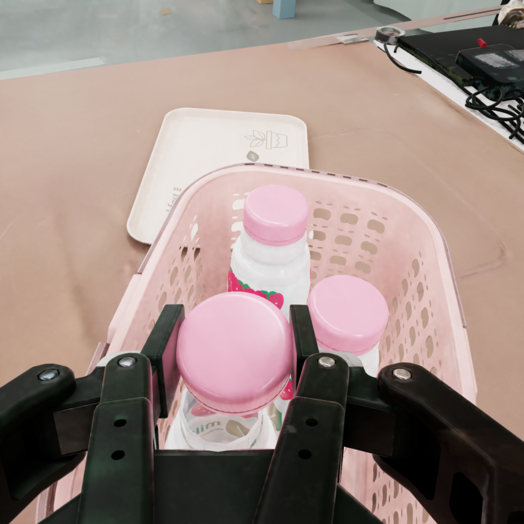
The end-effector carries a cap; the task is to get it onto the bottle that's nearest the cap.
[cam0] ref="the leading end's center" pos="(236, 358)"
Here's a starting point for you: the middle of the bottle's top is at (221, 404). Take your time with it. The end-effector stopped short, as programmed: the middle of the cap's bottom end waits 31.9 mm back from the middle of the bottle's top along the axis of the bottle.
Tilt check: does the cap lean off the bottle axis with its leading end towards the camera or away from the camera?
away

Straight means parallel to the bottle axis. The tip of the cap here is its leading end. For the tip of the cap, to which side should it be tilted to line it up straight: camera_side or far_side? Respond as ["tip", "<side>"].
["tip", "camera_side"]

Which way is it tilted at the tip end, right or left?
right

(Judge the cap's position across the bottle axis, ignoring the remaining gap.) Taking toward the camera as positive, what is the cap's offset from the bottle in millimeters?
-2.3 mm

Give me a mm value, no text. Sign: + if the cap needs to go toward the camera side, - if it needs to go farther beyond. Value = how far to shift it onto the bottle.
2.3

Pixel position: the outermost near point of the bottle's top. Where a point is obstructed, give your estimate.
(220, 447)

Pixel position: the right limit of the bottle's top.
(263, 404)

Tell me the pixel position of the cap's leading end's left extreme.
(181, 360)

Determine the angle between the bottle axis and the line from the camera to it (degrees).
25

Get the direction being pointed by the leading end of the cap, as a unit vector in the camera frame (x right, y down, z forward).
[0.00, 0.54, 0.84]

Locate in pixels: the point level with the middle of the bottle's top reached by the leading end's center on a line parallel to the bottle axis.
(235, 399)
